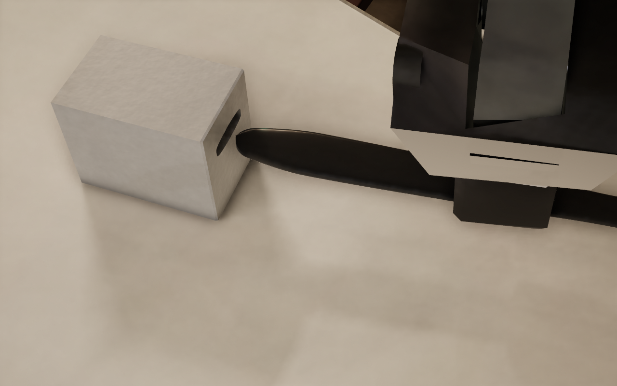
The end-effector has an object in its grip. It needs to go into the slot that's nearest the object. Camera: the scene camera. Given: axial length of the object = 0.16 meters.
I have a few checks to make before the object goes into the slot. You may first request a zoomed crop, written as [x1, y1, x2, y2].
[150, 20, 410, 280]
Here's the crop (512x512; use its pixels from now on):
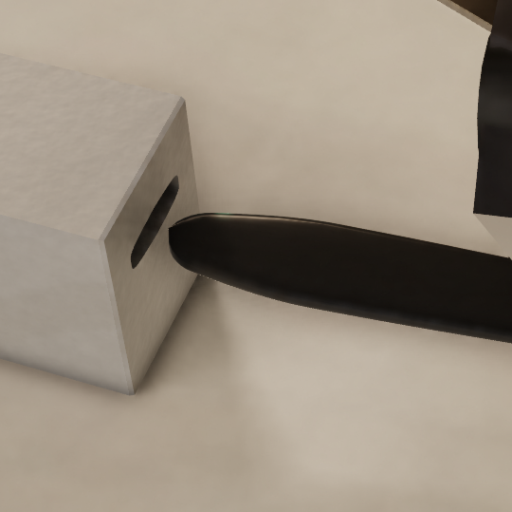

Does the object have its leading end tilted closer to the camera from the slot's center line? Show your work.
Leading end at [169, 236]
30 mm back along its center line: [408, 279]
If it were straight, that would be at [401, 296]
The difference has a component of 3.4 px farther from the camera
At about 1.63 px/mm, that's 3.4 / 1.63 = 2.1 mm
Its back end leans asin(2.1 / 30) = 4° that way, so its leading end points closer to the camera
Final answer: yes

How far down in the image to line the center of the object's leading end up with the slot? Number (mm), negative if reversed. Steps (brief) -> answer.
Leading end at [169, 236], slot at [155, 221]
Gap along the axis ≈ 1.7 mm
Pushed straight in, it lands at [156, 232]
Its miss has a component of 10.7 px down in the image
Scale that way ≈ 8.2 px/mm
Offset = 10.7 / 8.2 = 1.3 mm
Final answer: -1.3

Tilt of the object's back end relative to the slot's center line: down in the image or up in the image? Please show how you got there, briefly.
Leading end at [169, 236]
30 mm back along its center line: [408, 279]
If it were straight, that would be at [401, 296]
The difference has a component of 18.1 px up in the image
At about 8.43 px/mm, that's 18.1 / 8.43 = 2.1 mm
Its back end leans asin(2.1 / 30) = 4° that way, so its leading end points down in the image
Final answer: up

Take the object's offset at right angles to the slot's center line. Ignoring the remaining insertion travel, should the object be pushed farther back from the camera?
No.

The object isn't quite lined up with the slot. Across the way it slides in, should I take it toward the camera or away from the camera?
toward

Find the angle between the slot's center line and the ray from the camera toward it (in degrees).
70°

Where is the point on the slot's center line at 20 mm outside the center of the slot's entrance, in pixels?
[309, 261]

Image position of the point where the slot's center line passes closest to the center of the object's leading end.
[168, 224]
